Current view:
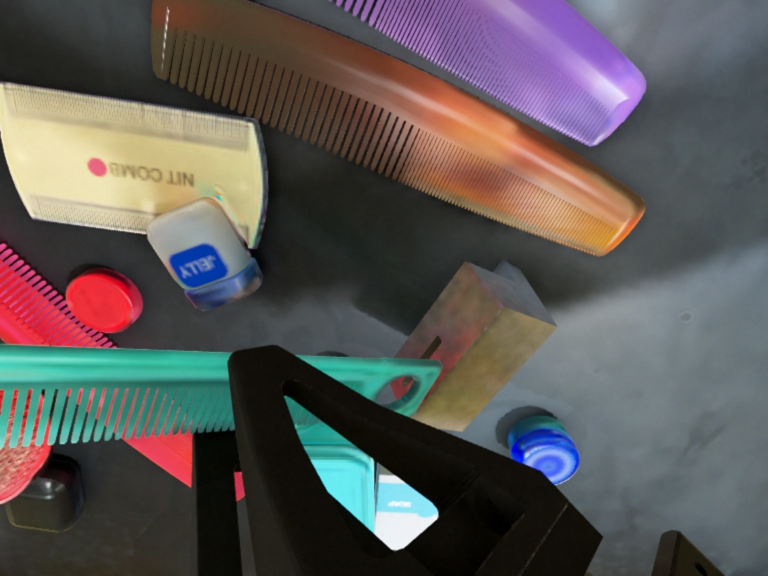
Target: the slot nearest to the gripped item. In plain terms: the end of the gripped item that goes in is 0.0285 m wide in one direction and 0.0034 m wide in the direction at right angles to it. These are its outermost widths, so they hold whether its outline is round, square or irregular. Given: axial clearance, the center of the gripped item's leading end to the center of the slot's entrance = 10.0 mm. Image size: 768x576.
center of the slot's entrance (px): [421, 362]
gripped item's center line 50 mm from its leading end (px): [312, 393]
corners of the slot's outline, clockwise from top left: [438, 334], [442, 341], [404, 389], [401, 382]
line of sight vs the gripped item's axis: 45°
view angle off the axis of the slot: 51°
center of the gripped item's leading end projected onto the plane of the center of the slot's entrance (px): [444, 393]
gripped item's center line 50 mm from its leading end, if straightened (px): [309, 367]
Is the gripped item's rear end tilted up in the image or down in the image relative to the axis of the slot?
down
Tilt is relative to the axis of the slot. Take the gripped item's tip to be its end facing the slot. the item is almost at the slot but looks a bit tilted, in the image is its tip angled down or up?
its tip is angled up.
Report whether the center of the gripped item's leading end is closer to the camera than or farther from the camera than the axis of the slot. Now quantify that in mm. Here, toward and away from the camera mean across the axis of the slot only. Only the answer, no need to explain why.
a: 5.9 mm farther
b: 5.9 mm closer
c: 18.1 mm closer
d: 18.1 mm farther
c
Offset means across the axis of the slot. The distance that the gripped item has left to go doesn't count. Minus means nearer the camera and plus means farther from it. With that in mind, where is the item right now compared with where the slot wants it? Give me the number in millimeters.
-18.1 mm
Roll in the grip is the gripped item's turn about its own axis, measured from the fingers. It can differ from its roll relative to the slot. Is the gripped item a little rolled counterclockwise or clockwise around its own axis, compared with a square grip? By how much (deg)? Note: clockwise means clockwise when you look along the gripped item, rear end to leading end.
counterclockwise, 6°
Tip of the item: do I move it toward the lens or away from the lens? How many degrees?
Toward the lens, 6°
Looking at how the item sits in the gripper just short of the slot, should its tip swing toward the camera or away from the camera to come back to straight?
Its tip should swing 6° toward the camera.
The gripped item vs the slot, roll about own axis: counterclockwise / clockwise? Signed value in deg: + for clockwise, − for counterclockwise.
-5
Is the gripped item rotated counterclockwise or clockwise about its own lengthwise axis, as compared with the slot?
counterclockwise
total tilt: 10°
